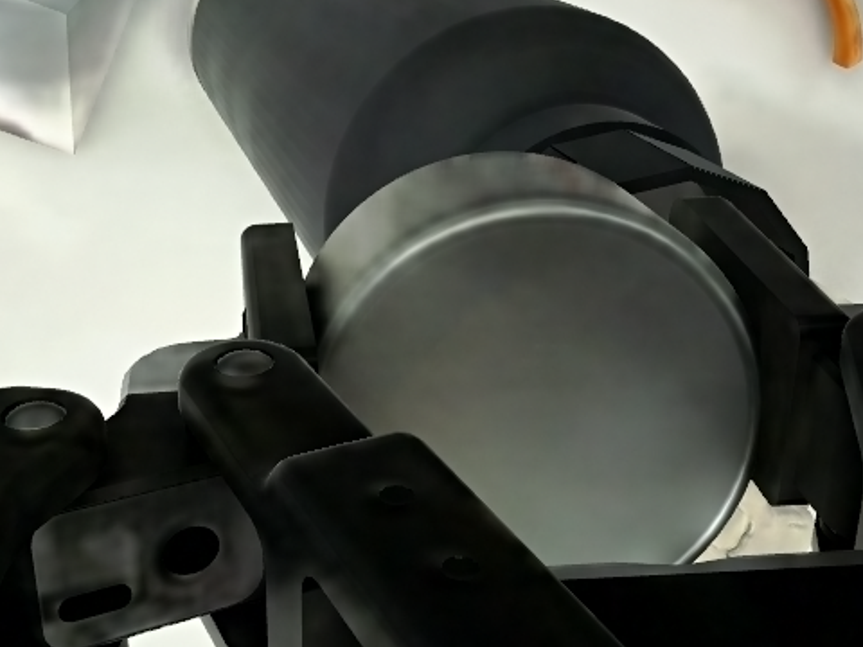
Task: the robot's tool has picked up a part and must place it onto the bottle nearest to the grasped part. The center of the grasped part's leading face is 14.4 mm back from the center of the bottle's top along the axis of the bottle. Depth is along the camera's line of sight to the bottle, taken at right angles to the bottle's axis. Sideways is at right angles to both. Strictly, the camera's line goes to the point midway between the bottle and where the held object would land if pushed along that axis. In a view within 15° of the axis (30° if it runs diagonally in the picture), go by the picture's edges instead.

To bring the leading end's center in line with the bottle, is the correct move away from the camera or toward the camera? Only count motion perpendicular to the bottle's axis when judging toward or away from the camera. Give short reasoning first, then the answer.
Leading end at (493, 352), bottle at (665, 322)
Gap along the axis ≈ 14.4 mm
Pushed straight on, it lands at (456, 310)
Its miss has a component of 158.5 px toward the camera
Scale that way ≈ 6.51 px/mm
Offset = 158.5 / 6.51 = 24.3 mm
Final answer: Away
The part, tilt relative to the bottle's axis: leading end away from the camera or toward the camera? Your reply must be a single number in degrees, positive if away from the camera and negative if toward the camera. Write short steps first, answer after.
If it were straight, the part would be seen about 30° from end-on
It's seen about 22° from end-on
Its rear end leans 30 - 22 = 8° toward the camera, so its leading end points away from the camera
Final answer: 8
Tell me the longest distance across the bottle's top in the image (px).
320 px
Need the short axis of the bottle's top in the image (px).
270 px
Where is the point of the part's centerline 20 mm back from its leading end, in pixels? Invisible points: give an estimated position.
(526, 414)
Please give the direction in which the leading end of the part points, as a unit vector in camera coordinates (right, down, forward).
[-0.02, -0.26, 0.97]
